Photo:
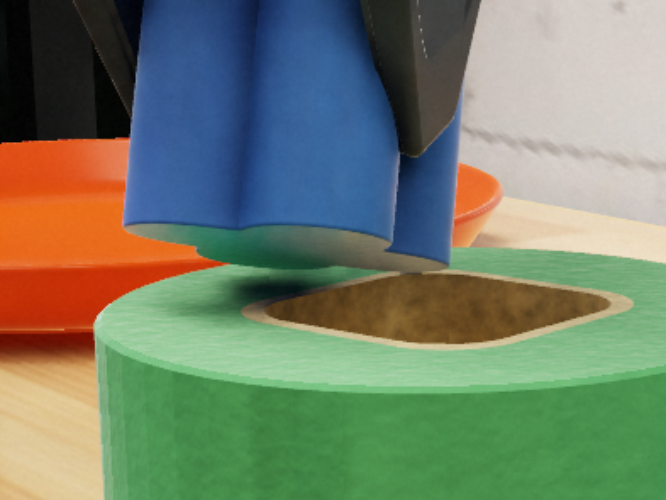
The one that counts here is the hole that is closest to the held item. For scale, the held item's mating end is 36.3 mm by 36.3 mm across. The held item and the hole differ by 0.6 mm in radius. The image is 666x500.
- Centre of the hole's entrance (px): (438, 306)
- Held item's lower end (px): (289, 249)
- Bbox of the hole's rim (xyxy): [233, 268, 639, 351]
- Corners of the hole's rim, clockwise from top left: (233, 311), (424, 268), (639, 300), (456, 351)
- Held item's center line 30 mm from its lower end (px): (309, 24)
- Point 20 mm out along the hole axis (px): (436, 153)
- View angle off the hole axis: 78 degrees
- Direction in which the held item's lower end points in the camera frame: [-0.08, 0.99, -0.08]
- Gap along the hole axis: 7.0 mm
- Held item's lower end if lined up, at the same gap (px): (438, 252)
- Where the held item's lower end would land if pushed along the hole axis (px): (291, 302)
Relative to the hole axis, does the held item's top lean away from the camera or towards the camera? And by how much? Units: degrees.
Away, 19 degrees
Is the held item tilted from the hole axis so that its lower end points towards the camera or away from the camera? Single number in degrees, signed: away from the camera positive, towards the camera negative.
-19
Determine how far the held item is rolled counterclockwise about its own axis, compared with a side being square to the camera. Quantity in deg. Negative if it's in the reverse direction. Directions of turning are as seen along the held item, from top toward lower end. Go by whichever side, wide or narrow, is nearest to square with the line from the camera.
-29
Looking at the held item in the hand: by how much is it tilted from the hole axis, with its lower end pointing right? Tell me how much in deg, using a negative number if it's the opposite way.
-6
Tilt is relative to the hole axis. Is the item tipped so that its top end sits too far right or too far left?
right
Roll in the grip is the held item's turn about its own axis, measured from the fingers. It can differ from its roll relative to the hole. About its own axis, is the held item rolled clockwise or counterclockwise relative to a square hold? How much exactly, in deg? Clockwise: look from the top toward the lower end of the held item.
Counterclockwise, 3 degrees
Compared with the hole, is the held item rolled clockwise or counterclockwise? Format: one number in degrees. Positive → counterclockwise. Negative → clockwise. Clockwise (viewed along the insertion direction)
16
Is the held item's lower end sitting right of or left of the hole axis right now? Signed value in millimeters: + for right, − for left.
-19.3
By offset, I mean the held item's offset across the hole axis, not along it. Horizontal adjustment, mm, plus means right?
19.3 mm
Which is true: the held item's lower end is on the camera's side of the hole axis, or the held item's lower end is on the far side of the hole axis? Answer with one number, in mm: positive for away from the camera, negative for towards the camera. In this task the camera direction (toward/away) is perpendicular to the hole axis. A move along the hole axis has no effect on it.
4.5
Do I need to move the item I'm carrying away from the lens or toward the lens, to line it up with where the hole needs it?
I need to move it toward the lens.
